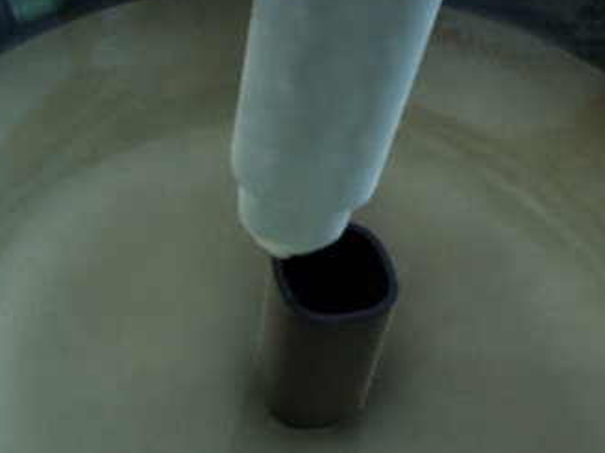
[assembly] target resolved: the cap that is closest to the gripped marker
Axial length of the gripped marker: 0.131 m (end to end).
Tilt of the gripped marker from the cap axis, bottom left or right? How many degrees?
Left, 3°
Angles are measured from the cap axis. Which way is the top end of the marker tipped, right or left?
It's tipped right.
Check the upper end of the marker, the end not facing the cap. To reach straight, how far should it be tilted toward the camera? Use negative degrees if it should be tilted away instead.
-4°
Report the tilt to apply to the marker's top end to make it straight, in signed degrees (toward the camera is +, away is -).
-4°
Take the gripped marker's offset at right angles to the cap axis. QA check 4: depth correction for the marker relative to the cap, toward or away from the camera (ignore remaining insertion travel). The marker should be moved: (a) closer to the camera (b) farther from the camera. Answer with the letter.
b
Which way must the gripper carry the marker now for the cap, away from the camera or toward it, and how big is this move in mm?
Away from the camera, 2.3 mm.
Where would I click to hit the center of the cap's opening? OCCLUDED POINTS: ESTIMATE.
(333, 270)
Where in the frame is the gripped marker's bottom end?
(280, 251)
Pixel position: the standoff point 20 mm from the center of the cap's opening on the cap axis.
(352, 186)
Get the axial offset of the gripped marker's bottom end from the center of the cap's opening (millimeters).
5.3 mm
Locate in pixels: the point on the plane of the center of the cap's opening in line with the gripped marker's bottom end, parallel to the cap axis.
(278, 271)
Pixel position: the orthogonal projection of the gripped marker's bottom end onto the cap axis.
(338, 249)
